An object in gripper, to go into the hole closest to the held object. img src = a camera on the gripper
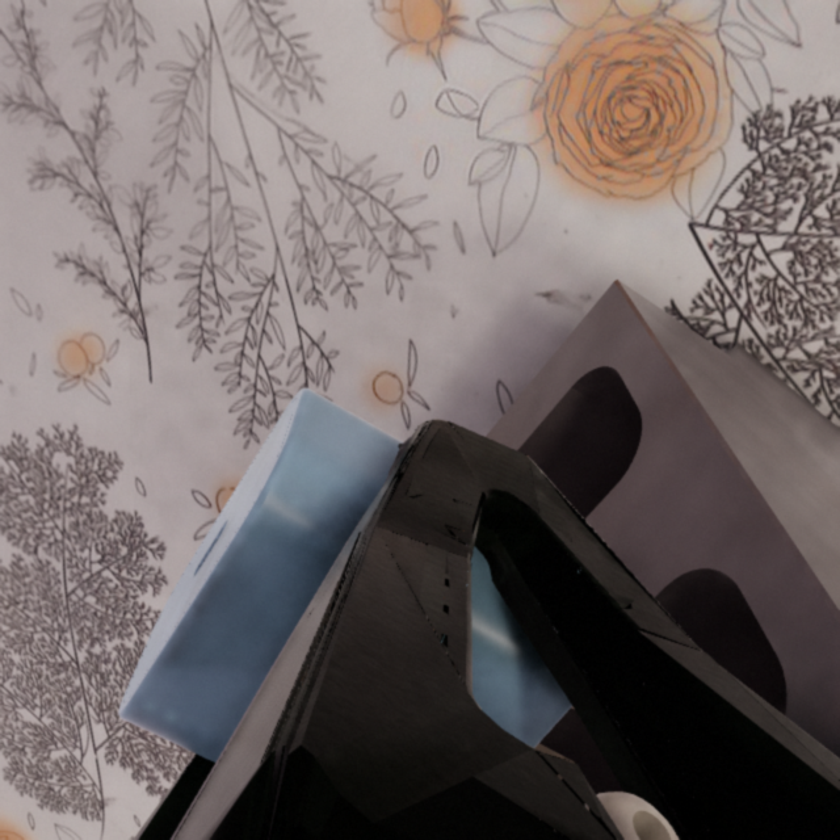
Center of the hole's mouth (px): (631,738)
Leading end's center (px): (605,752)
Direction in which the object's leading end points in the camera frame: [0.85, 0.49, 0.21]
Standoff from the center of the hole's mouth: 3.1 mm
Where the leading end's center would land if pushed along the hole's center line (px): (623,760)
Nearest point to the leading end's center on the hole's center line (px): (614,730)

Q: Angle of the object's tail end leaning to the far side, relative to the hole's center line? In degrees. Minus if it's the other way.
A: 9.3

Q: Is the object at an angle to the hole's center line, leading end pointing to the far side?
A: No

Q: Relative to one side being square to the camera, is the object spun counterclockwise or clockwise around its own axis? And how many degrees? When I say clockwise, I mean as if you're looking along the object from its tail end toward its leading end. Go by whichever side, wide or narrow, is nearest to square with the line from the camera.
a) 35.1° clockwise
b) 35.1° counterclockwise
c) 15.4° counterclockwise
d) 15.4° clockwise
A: a

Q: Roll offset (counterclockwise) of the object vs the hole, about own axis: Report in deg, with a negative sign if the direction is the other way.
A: 0.6

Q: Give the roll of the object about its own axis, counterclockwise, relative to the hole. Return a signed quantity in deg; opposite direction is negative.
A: 0.6

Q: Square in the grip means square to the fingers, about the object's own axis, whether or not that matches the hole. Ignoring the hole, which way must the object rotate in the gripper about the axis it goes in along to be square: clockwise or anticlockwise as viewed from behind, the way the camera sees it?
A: clockwise

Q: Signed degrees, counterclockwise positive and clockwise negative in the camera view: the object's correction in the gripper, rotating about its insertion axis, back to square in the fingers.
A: -5.5°

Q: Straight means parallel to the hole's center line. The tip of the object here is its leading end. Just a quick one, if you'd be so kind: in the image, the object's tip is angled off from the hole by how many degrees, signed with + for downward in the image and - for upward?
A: +3.0°

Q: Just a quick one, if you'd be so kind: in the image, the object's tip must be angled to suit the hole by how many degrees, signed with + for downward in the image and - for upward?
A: -3.0°
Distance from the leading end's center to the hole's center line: 3.0 mm
